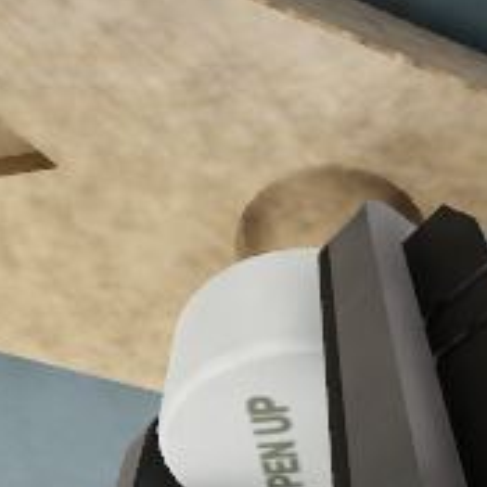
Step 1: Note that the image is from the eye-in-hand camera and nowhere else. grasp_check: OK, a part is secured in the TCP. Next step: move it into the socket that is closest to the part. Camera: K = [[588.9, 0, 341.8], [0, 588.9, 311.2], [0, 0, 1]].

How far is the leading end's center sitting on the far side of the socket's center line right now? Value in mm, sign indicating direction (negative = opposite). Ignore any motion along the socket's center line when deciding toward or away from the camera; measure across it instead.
-7.4

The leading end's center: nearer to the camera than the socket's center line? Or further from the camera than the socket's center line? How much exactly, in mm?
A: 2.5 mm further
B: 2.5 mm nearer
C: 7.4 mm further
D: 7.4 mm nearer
D

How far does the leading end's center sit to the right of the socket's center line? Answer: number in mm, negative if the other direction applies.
-2.7

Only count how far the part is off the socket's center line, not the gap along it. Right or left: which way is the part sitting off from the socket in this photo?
left

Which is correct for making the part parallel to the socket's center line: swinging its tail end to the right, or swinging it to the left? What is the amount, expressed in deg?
left, 5°
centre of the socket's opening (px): (332, 255)
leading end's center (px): (307, 354)
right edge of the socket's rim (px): (429, 262)
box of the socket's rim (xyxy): [234, 165, 430, 328]
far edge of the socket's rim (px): (327, 328)
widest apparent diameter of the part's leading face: 261 px
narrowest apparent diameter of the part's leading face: 187 px
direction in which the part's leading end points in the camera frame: [-0.07, -0.65, 0.76]
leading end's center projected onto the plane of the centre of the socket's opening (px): (318, 216)
